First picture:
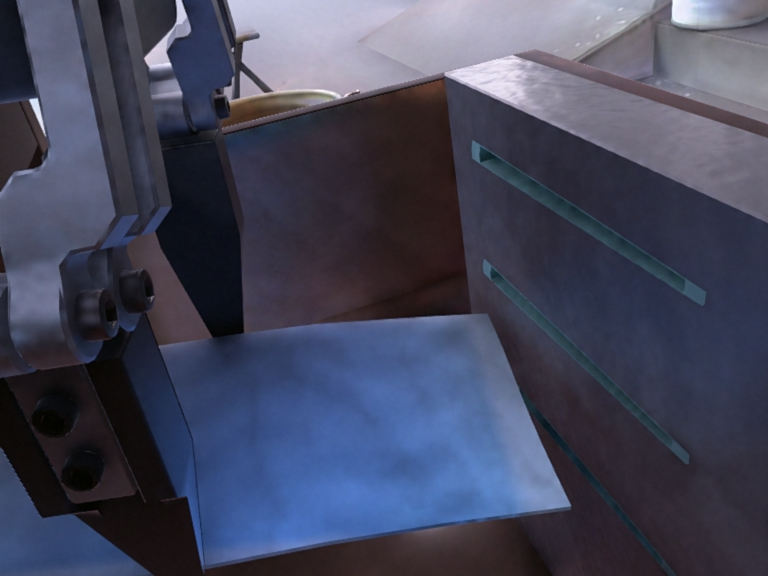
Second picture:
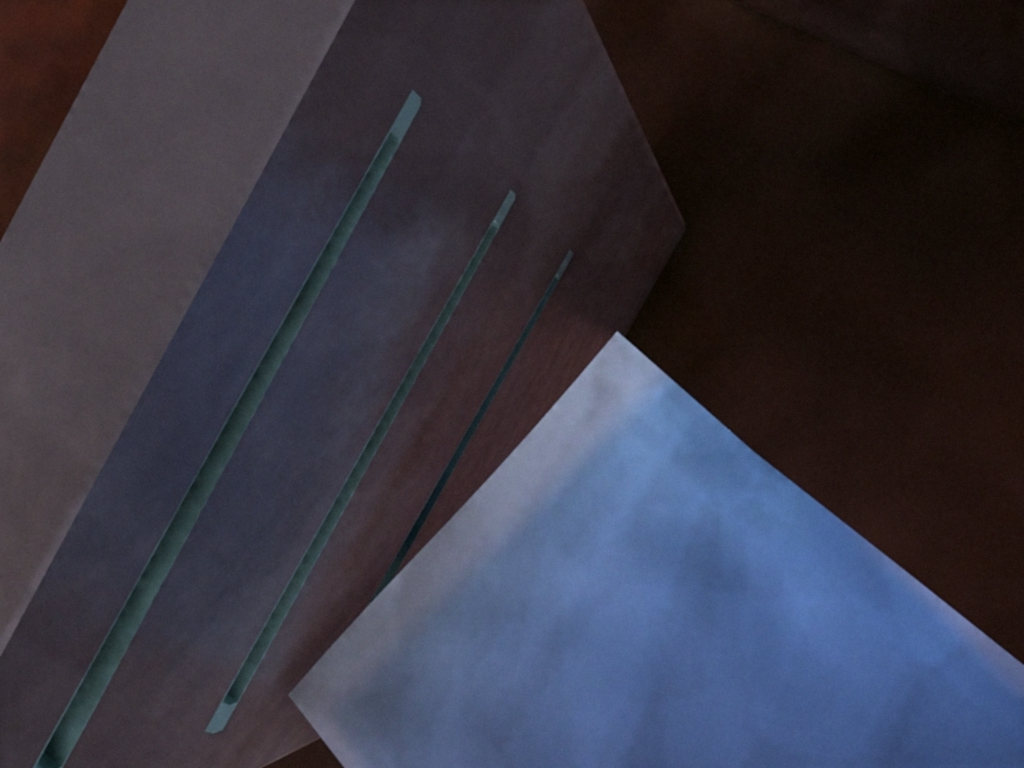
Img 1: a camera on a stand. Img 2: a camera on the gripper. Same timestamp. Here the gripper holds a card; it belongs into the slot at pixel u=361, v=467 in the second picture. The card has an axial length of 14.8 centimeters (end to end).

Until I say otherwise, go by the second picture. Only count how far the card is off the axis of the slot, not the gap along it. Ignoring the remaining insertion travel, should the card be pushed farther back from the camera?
No.

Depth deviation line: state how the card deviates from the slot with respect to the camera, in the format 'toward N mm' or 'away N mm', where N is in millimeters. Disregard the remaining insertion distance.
away 12.7 mm

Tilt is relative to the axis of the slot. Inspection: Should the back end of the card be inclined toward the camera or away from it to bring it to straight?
The back end should be inclined 2° away from the camera.

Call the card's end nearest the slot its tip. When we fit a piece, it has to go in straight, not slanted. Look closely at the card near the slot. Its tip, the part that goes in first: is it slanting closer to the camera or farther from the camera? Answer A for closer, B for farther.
B

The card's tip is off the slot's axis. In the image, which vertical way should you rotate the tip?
Down

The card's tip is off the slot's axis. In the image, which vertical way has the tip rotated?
Up

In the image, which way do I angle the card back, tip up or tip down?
Tip down
